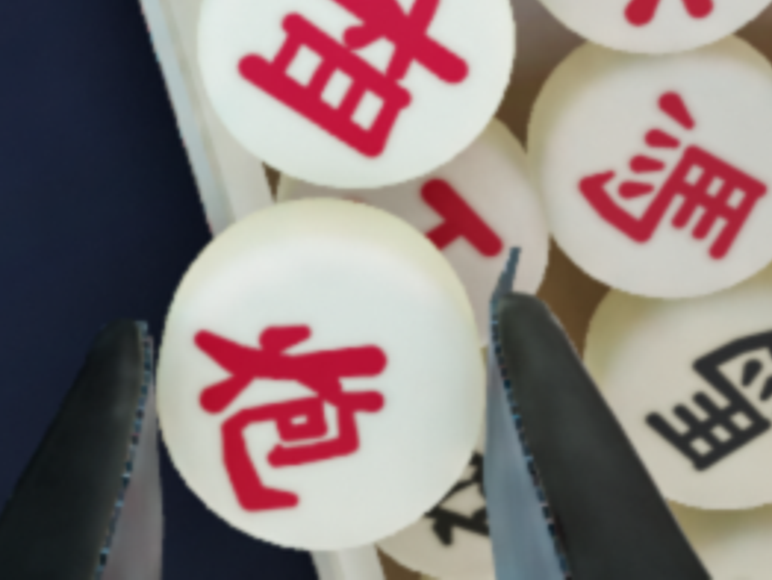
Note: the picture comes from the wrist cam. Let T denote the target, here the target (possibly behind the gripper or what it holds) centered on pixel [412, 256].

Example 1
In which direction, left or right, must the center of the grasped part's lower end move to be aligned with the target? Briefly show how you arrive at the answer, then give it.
Leading end at (320, 337), target at (412, 256)
Gap along the axis ≈ 10.3 mm
Pushed straight on, it lands at (320, 258)
Its miss has a component of 91.9 px left
Scale that way ≈ 10.56 px/mm
Offset = 91.9 / 10.56 = 8.7 mm
Answer: right
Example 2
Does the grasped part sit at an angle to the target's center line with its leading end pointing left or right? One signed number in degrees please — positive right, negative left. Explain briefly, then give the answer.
Leading end at (320, 337)
10 mm back along its center line: (321, 412)
If it were straight, that would be at (320, 429)
The difference has a component of 1.4 px right
At about 12.79 px/mm, that's 1.4 / 12.79 = 0.1 mm
Its back end leans asin(0.1 / 10) = 1° that way, so its leading end points left
Answer: -1
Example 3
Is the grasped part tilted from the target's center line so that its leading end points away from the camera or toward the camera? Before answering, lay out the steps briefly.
If it were straight, the grasped part would be seen about 40° from end-on
It's seen about 32° from end-on
Its back end leans 40 - 32 = 8° toward the camera, so its leading end points away from the camera
Answer: away
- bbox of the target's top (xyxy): [276, 134, 549, 372]
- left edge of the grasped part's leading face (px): (168, 345)
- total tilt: 8°
